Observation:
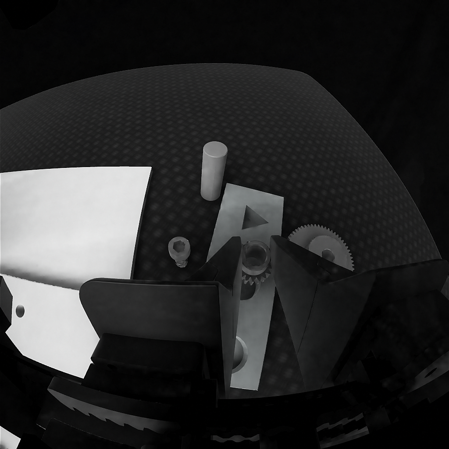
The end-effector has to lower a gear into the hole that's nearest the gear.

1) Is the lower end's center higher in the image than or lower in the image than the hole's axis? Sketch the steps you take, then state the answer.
Lower end at (251, 265), hole at (241, 280)
Gap along the axis ≈ 10.2 mm
Pushed straight in, it lands at (247, 271)
Its miss has a component of 9.7 px toward the top of the picture
Scale that way ≈ 1.58 px/mm
Offset = 9.7 / 1.58 = 6.1 mm
Answer: higher

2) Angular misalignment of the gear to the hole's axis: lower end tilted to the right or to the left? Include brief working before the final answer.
Lower end at (251, 265)
20 mm back along its center line: (255, 255)
If it were straight, that would be at (260, 252)
The difference has a component of 5.1 px to the left
At about 1.97 px/mm, that's 5.1 / 1.97 = 2.6 mm
Its top leans asin(2.6 / 20) = 7° that way, so its lower end points to the right
Answer: right

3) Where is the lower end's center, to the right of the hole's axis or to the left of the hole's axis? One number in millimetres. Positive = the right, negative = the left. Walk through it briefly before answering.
Lower end at (251, 265), hole at (241, 280)
Gap along the axis ≈ 10.2 mm
Pushed straight in, it lands at (247, 271)
Its miss has a component of 6.5 px to the right
Scale that way ≈ 1.62 px/mm
Offset = 6.5 / 1.62 = 4.0 mm
Answer: 4.0

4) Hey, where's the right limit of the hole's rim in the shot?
(260, 280)

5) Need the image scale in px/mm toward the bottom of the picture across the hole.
1.6
